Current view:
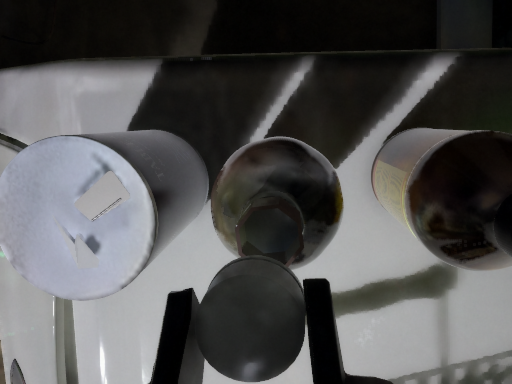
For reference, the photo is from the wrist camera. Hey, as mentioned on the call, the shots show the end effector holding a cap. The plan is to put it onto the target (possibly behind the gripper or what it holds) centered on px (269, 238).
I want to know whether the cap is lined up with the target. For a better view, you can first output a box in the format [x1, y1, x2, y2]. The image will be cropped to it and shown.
[110, 134, 360, 384]
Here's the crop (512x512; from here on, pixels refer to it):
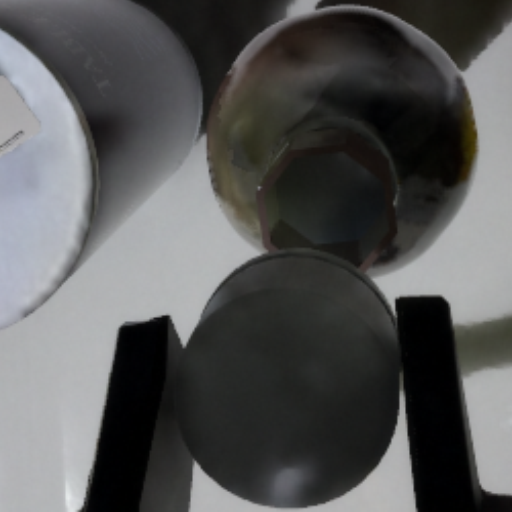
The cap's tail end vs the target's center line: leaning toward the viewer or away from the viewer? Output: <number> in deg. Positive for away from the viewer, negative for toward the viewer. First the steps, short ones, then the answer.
If it were straight, the cap would be seen about 24° from end-on
It's seen about 21° from end-on
Its tail end leans 24 - 21 = 3° toward the viewer, so its leading end points away from the viewer
So: -3
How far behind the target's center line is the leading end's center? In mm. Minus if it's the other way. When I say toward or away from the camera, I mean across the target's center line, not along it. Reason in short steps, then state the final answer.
Leading end at [298, 348], target at [326, 213]
Gap along the axis ≈ 24.6 mm
Pushed straight on, it lands at [310, 290]
Its miss has a component of 79.0 px away from the viewer
Scale that way ≈ 5.43 px/mm
Offset = 79.0 / 5.43 = 14.5 mm
So: 14.5
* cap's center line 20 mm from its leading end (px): [286, 403]
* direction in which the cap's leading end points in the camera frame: [0.08, -0.10, 0.99]
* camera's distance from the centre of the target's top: 15.6 cm
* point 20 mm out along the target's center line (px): [318, 247]
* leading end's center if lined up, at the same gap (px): [316, 257]
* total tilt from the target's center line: 4°
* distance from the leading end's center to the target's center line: 14.5 mm
